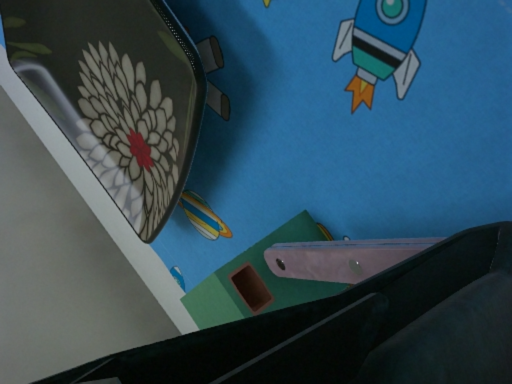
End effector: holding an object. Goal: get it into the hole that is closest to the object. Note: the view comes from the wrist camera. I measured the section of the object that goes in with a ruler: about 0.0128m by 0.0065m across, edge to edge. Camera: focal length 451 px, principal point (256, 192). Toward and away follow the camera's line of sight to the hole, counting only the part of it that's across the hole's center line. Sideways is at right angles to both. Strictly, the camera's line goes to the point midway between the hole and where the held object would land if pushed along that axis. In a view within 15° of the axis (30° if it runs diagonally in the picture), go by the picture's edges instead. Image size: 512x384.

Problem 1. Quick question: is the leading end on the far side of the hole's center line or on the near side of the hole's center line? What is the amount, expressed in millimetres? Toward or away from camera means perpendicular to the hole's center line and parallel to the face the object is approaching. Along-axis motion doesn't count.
far side, 10.6 mm
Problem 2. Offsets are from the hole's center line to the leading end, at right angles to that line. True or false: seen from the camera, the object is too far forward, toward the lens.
False
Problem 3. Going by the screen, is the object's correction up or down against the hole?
The correction is down on the screen.
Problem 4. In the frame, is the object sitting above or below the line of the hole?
Above
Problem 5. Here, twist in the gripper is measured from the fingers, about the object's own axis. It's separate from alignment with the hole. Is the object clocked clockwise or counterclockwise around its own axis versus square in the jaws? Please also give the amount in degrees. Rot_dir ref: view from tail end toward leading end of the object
clockwise, 2°
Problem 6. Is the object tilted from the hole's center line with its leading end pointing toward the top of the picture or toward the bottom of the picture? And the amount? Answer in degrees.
up, 16°
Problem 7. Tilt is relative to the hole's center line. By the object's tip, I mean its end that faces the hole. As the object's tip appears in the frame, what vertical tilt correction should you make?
Tip tilted down
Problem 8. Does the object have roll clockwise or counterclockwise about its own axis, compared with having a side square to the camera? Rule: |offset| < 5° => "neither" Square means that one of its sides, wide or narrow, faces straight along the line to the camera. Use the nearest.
counterclockwise
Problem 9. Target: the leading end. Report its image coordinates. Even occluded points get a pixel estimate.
(272, 259)
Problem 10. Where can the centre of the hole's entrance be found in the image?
(251, 288)
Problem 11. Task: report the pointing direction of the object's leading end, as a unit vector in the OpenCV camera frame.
[-0.45, 0.12, 0.89]
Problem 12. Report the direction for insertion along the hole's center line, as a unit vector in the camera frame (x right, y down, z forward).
[-0.38, 0.39, 0.83]
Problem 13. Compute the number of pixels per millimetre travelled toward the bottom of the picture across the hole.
2.4
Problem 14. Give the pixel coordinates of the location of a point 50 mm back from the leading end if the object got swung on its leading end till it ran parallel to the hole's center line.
(335, 218)
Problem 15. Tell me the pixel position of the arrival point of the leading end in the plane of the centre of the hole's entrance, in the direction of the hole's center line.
(263, 265)
